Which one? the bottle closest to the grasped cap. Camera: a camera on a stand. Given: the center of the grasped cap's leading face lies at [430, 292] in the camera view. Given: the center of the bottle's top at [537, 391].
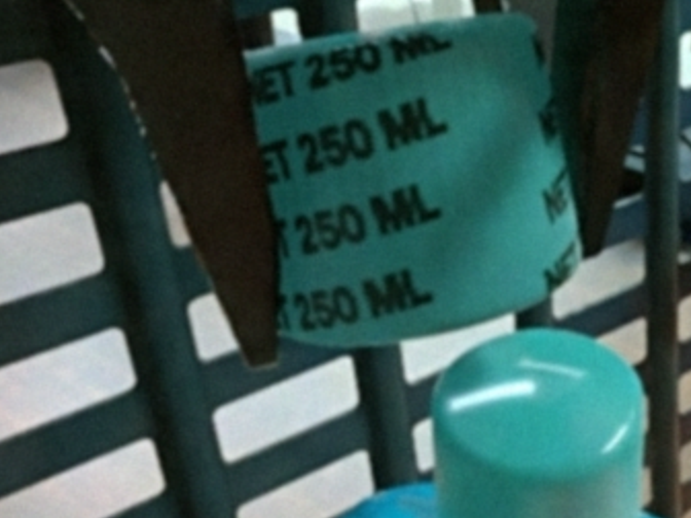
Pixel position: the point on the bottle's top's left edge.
[430, 398]

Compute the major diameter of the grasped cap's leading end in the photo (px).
316 px

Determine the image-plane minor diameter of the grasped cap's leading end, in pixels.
92 px

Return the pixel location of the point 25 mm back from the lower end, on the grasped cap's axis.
[389, 63]

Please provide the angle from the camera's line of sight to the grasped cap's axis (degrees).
73.1°

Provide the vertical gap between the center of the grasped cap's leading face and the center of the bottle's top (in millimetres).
13.1 mm

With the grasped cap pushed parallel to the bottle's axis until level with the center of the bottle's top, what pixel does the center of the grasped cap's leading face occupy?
[437, 385]

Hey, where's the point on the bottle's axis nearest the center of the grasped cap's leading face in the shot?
[536, 297]

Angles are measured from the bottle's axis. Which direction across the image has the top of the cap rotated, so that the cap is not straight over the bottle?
Left

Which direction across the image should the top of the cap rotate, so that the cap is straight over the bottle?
Right

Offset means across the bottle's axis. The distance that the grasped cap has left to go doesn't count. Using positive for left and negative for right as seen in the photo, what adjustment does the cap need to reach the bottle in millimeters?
-11.2 mm

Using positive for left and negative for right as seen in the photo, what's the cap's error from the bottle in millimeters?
+11.2 mm

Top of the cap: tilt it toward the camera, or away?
Toward

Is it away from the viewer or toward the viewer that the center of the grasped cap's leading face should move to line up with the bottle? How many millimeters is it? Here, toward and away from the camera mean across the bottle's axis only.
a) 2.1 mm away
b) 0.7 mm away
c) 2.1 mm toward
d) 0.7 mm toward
c

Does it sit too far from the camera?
Yes.
